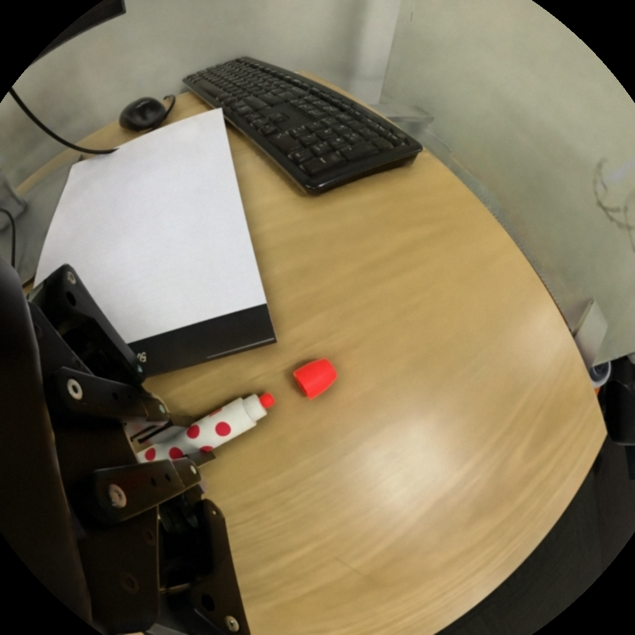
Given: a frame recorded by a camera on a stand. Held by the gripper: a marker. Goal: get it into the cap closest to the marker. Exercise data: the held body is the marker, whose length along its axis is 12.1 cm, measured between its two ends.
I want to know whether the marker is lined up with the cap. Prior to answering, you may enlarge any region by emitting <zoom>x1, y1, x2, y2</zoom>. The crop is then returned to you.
<zoom>180, 330, 320, 470</zoom>
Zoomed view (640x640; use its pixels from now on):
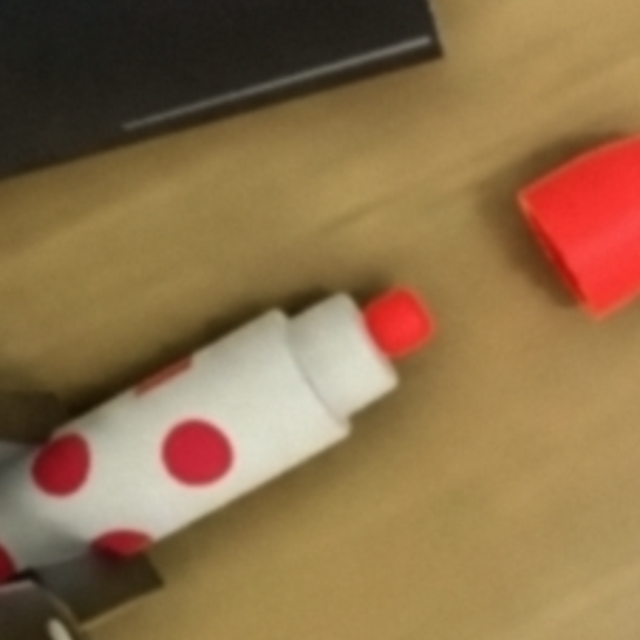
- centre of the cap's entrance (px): (556, 256)
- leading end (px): (423, 307)
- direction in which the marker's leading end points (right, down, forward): [0.84, -0.48, 0.27]
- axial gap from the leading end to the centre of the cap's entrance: 1.65 cm
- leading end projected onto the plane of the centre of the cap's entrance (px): (543, 236)
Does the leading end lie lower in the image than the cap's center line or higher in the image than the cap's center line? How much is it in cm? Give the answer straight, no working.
0.29 cm higher
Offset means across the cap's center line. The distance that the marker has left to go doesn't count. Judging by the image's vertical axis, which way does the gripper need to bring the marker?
Down
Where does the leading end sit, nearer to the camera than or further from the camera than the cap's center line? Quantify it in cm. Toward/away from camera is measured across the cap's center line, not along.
Hard to tell from this view: probably between 0.30 cm nearer and 1.40 cm further. I'd look again from closer, or from another side.
